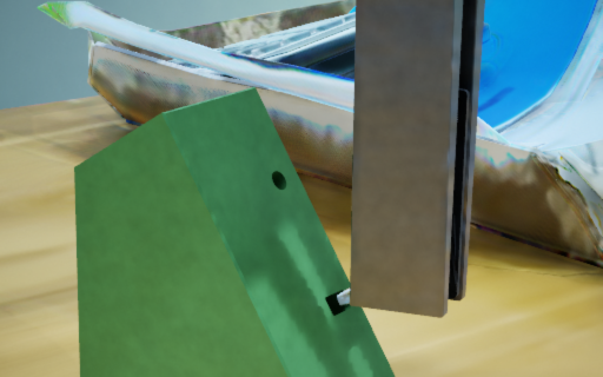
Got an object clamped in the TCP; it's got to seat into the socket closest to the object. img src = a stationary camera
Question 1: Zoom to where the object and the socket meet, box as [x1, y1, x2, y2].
[280, 220, 400, 340]
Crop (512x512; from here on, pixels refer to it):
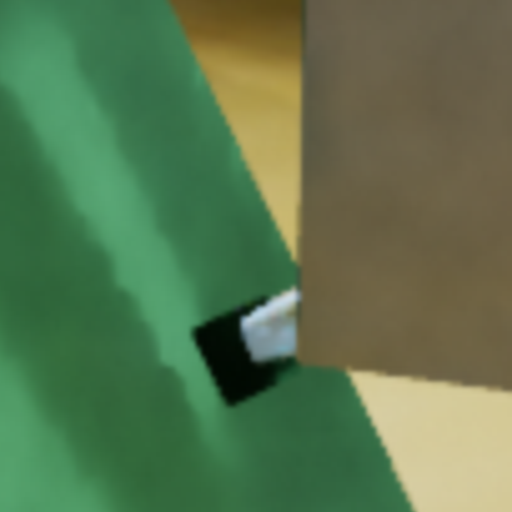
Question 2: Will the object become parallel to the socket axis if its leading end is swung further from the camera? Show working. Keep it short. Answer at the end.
If it were straight, the object would be seen about 53° from end-on
It's seen about 60° from end-on
Its rear end leans 60 - 53 = 7° further from the camera, so its leading end points nearer to the camera
So: Yes
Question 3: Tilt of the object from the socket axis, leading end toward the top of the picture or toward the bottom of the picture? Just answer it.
Up
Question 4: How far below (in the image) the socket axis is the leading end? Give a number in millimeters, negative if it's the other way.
-0.6
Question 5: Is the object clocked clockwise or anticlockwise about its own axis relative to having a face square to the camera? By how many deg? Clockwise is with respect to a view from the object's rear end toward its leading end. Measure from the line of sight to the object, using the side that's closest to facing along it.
Anticlockwise, 7°
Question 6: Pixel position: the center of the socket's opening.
[246, 350]
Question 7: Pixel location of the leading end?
[256, 334]
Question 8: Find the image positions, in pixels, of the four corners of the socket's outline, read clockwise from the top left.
[188, 330], [266, 292], [304, 370], [226, 409]
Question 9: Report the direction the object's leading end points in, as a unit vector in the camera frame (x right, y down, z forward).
[-0.81, 0.31, 0.49]
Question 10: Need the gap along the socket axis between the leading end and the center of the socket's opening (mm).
2.3 mm
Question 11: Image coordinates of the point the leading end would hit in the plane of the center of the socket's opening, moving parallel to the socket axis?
[228, 348]
